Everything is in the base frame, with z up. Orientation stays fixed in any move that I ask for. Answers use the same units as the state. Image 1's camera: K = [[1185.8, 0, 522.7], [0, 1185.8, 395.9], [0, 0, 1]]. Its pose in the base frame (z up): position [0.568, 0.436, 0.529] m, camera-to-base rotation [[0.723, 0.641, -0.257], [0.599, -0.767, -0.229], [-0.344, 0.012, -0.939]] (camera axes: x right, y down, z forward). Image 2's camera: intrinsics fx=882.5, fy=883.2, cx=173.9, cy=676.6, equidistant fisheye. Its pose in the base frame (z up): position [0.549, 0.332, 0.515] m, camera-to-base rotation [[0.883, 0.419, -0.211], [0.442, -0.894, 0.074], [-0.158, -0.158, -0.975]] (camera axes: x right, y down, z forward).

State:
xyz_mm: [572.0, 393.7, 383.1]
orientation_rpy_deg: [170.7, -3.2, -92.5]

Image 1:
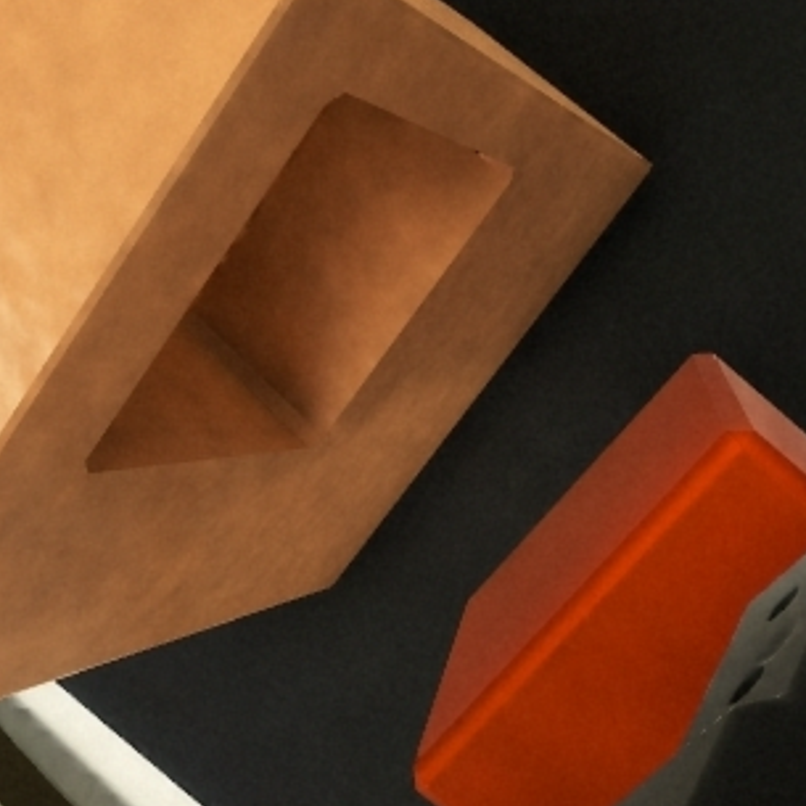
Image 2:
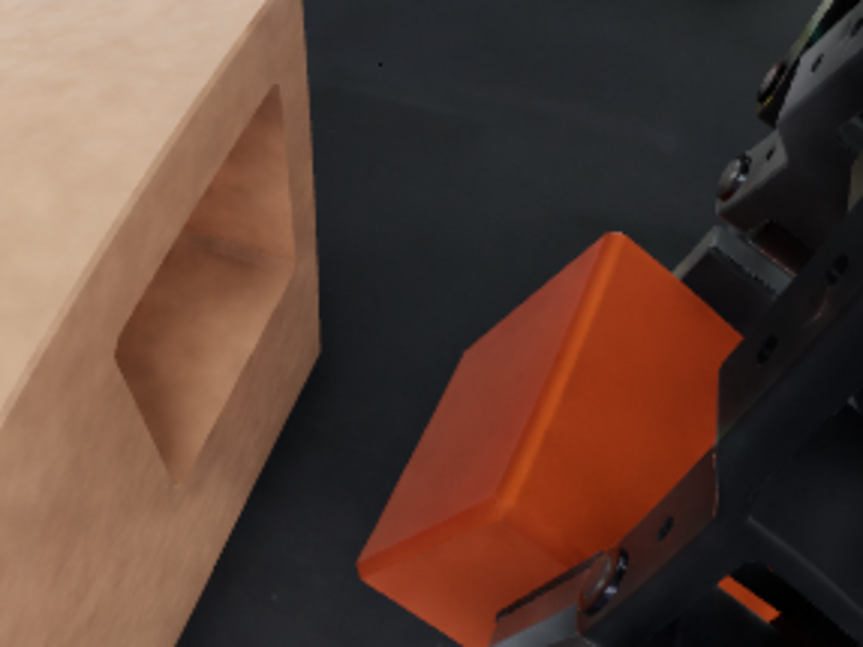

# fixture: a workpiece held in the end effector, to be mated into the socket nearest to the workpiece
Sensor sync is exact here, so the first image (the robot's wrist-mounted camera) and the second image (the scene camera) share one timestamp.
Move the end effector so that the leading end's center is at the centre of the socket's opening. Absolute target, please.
[530.7, 394.6, 385.2]
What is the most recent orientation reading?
[170.7, -3.2, -92.5]
